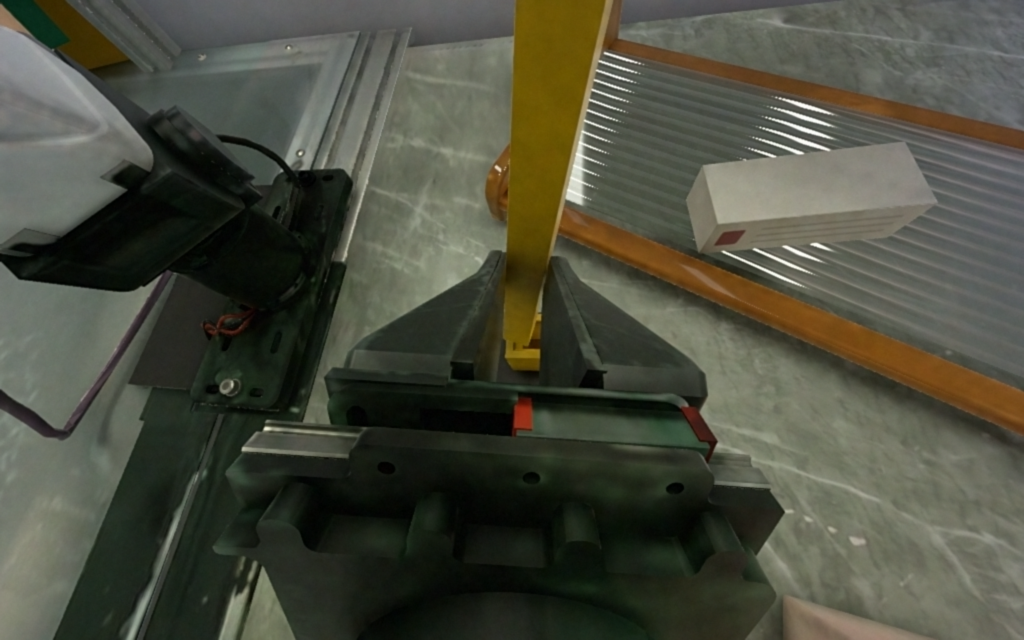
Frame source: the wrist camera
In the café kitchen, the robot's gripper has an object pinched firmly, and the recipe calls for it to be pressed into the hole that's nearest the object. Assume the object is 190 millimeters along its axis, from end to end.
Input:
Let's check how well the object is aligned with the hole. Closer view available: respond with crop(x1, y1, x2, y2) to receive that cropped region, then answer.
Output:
crop(490, 290, 590, 390)
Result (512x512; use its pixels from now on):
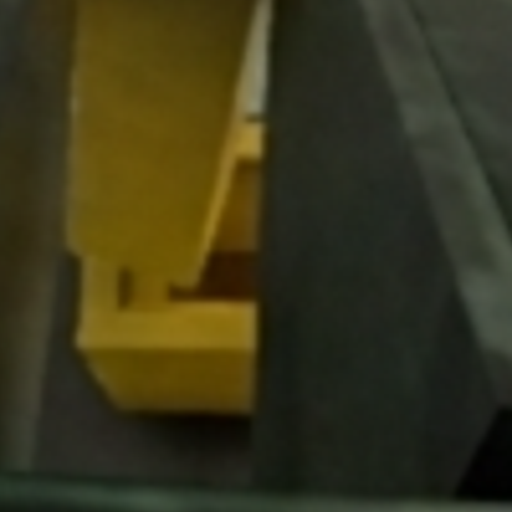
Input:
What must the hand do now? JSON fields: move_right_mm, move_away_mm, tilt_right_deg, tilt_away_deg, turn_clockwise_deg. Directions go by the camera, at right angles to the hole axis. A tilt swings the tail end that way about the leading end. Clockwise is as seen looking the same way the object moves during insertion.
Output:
{"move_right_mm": 5.0, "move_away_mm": -2.1, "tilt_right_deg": -11, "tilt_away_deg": 0, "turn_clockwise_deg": -15}
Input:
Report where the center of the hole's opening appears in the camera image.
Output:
[203, 233]
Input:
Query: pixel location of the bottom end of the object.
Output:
[149, 220]
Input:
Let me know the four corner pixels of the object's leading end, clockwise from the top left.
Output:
[110, 150], [224, 186], [189, 293], [72, 256]
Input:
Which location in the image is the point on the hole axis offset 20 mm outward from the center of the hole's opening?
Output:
[183, 170]
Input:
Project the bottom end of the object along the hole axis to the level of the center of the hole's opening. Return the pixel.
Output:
[153, 231]
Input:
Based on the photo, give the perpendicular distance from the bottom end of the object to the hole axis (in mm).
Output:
5 mm
